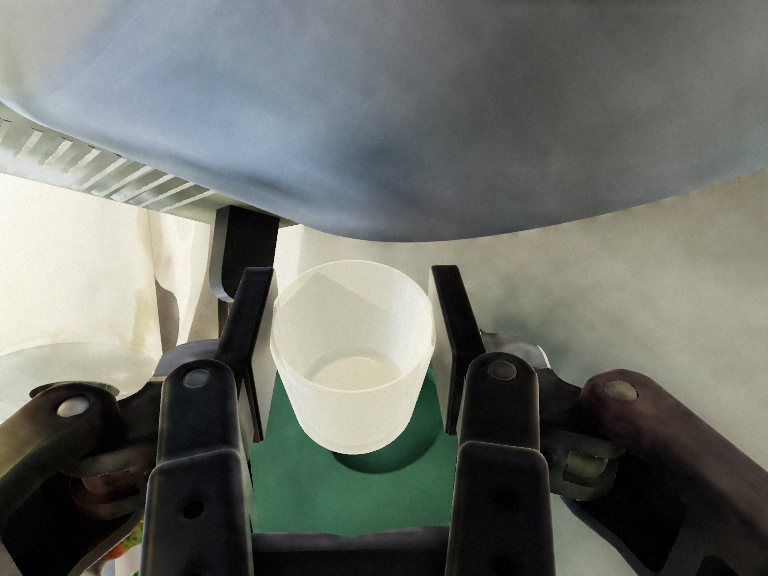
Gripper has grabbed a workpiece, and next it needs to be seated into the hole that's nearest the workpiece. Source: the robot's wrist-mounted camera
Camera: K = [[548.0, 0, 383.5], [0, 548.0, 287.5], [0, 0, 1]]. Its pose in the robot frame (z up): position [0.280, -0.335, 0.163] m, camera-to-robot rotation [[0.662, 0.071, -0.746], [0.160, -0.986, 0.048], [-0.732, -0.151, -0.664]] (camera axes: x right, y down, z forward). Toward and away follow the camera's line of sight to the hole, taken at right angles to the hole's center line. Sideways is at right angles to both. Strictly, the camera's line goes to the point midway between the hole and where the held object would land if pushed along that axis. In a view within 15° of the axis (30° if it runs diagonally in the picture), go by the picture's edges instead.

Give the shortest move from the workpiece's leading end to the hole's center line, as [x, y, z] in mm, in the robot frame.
[4.4, 2.0, -3.5]
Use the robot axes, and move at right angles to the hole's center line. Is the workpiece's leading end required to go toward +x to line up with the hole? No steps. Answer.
yes
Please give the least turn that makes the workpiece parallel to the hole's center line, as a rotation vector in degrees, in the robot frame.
[9, -11, 3]
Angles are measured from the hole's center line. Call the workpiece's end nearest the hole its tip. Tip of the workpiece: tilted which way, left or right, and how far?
14° to the left
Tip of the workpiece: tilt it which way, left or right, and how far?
14° to the right
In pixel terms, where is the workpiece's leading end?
[354, 400]
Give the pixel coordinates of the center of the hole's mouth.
[380, 408]
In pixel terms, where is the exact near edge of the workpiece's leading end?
[380, 450]
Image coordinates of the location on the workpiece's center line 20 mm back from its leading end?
[353, 363]
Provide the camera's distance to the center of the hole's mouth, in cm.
16.5 cm
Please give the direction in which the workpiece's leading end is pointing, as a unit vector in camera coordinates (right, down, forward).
[-0.03, 0.64, 0.77]
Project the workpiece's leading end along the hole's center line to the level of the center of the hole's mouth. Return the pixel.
[360, 411]
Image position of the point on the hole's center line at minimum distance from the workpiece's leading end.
[374, 397]
